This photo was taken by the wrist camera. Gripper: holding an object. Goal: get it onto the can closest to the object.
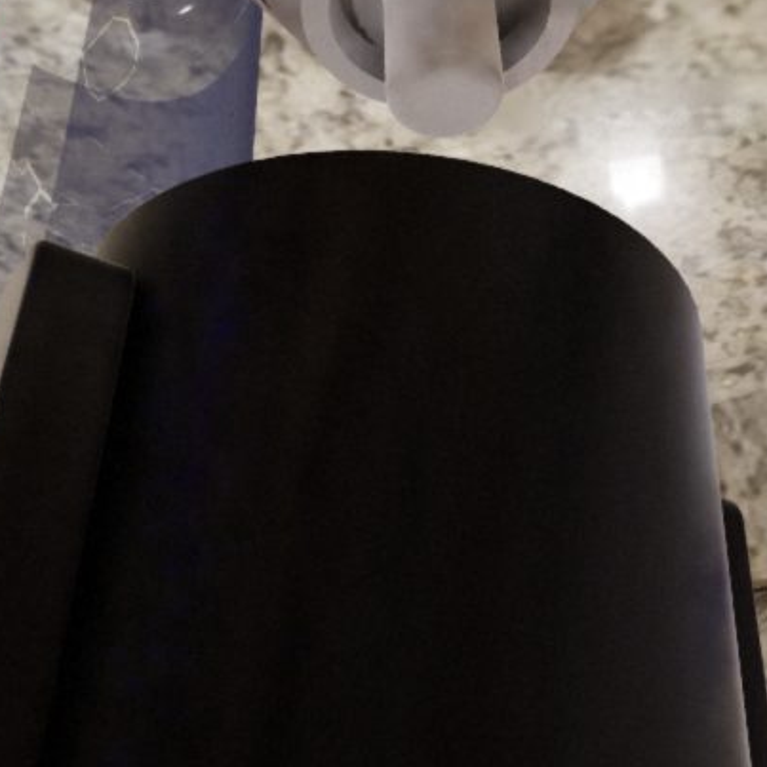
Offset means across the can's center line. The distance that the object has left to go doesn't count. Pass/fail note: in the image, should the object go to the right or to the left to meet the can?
To the right

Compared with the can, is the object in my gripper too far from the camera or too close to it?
It's too close to the camera.

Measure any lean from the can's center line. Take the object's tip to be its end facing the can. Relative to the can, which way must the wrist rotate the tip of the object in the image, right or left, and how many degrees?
Left, 4.3 degrees

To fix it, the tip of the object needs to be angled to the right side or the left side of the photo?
It needs to be angled to the left side.
